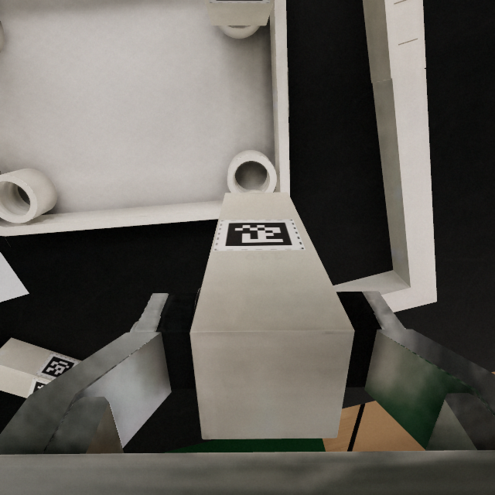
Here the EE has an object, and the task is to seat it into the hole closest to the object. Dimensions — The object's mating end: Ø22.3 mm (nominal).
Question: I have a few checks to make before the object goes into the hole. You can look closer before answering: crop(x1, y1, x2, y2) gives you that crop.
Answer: crop(160, 130, 320, 290)
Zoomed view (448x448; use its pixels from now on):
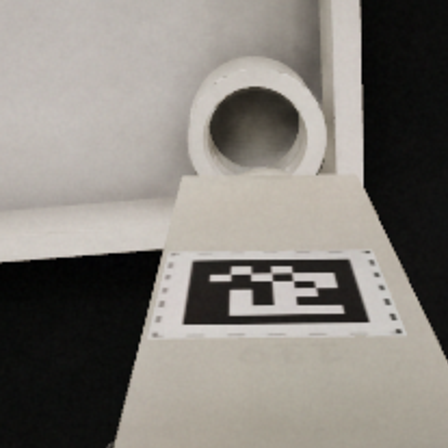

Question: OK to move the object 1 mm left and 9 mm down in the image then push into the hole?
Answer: No. That move goes the wrong way. Shift the object 1 mm left and 9 mm up in the image. Then guide it straight in.

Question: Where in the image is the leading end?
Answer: (266, 215)

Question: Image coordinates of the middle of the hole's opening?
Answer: (255, 139)

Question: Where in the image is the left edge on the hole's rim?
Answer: (203, 140)

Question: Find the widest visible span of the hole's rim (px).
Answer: 104 px

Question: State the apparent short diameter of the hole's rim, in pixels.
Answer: 102 px

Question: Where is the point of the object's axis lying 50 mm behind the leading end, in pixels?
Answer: (274, 312)

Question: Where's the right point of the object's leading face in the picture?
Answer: (315, 215)

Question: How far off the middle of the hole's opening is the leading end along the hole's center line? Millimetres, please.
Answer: Hard to tell when looking along the axis: about 28 to 50 mm. A side view would help.

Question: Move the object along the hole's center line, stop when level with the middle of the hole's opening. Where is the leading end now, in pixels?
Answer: (258, 177)

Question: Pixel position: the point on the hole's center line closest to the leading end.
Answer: (261, 172)

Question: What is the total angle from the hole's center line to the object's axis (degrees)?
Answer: 2°

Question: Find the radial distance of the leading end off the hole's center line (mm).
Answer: 9 mm
